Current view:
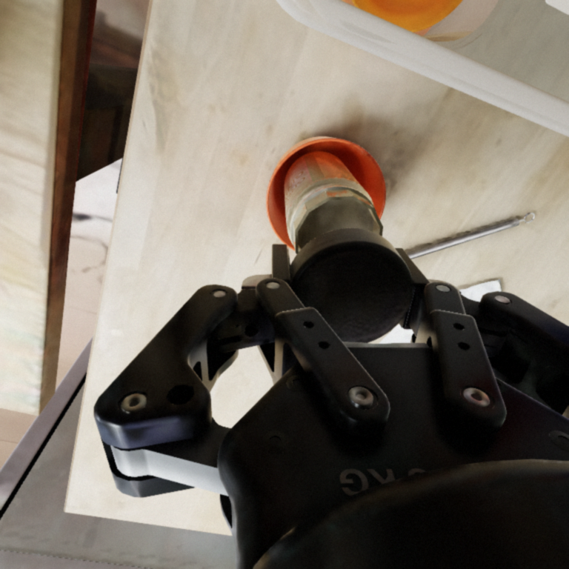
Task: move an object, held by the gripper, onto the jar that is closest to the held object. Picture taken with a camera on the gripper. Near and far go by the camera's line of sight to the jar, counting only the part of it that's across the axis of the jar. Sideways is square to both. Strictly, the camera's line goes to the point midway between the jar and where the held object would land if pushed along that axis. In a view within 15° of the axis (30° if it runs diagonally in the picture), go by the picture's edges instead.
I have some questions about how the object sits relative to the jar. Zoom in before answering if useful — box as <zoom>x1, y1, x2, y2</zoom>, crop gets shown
<zoom>250, 170, 450, 370</zoom>
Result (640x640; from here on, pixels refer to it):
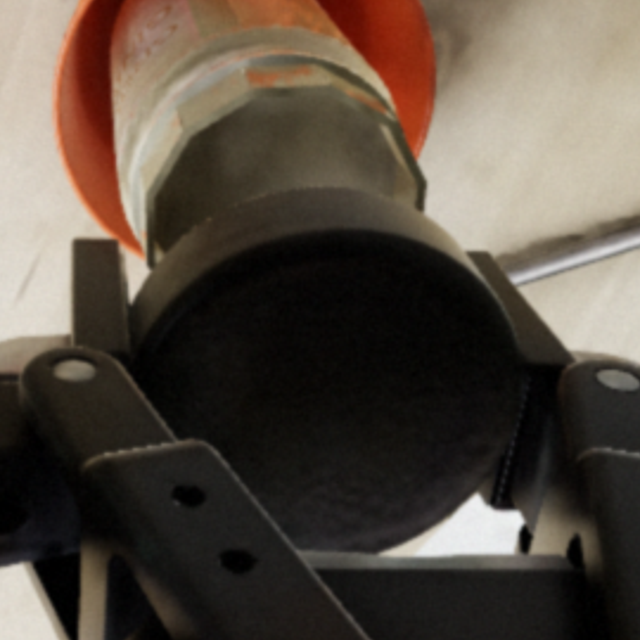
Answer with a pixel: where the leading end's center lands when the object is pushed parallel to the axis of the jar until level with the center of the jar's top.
(268, 270)
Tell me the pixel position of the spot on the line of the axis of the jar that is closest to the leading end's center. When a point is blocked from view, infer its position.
(321, 305)
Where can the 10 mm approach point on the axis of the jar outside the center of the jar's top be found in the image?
(297, 251)
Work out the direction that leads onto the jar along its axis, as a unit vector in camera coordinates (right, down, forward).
[-0.04, -0.50, 0.87]
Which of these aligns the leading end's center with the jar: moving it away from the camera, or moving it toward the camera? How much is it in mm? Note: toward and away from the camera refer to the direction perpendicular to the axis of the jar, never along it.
toward, 6.1 mm
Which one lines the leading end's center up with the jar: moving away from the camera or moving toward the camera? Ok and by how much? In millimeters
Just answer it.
toward, 6.1 mm
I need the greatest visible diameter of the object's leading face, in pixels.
374 px
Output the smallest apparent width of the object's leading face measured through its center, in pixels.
314 px
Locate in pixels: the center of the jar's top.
(284, 224)
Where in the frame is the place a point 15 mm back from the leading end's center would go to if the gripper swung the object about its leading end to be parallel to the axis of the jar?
(325, 417)
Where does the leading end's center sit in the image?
(301, 356)
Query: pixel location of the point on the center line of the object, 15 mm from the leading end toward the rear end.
(323, 418)
